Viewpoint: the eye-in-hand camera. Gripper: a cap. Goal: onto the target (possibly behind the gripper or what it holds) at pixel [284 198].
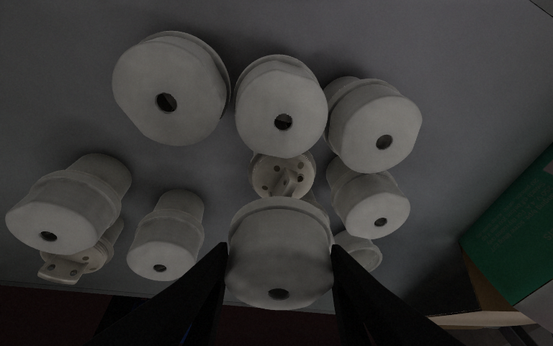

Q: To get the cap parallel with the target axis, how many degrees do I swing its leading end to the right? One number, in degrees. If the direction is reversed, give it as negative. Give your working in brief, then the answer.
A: Leading end at [279, 233]
30 mm back along its center line: [278, 291]
If it were straight, that would be at [287, 290]
The difference has a component of 9.1 px to the left
At about 2.47 px/mm, that's 9.1 / 2.47 = 3.7 mm
Its back end leans asin(3.7 / 30) = 7° that way, so its leading end points to the right
=> -7
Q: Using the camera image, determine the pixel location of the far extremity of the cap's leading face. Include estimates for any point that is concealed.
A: [285, 262]
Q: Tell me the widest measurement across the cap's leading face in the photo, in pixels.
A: 99
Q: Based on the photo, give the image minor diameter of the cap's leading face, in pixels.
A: 67
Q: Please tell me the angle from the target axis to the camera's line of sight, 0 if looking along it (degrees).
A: 41
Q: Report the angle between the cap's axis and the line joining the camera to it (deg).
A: 50
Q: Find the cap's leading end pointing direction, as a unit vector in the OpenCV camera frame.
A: [0.02, -0.57, 0.82]
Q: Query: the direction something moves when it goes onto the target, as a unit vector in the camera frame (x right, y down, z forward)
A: [-0.10, -0.56, 0.82]
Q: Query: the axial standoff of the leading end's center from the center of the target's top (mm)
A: 26.8
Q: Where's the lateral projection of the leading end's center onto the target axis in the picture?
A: [291, 232]
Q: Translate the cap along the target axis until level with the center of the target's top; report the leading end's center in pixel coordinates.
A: [274, 199]
